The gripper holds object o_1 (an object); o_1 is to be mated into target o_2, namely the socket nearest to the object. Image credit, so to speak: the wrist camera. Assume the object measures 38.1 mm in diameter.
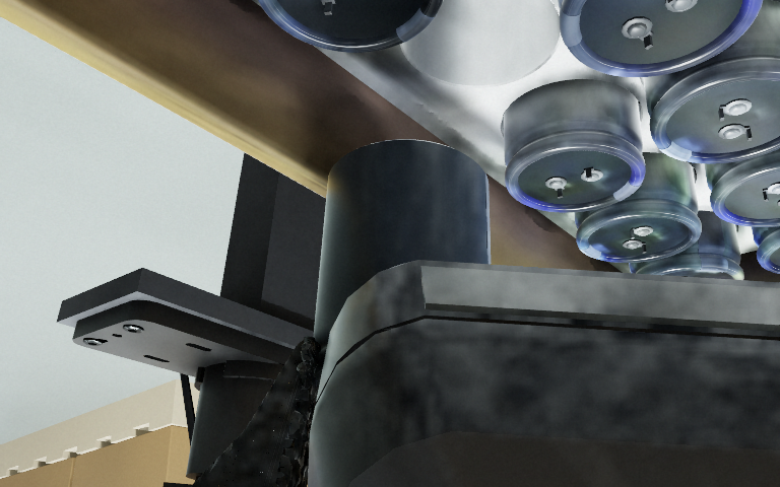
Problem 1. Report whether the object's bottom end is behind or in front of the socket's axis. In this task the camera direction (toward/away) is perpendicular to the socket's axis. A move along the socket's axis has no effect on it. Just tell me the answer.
behind

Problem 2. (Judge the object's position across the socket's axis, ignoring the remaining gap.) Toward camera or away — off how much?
9.6 mm away from the camera.

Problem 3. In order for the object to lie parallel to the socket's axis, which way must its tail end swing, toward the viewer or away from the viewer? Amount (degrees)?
1° away

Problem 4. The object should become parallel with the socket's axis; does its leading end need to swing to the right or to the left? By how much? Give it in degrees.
1° right
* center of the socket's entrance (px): (479, 37)
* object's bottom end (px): (408, 182)
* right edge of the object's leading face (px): (488, 183)
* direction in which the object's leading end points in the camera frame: [0.04, -0.89, 0.46]
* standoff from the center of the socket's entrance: 36.7 mm
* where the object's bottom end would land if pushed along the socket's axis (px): (414, 62)
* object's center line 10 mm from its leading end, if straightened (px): (406, 219)
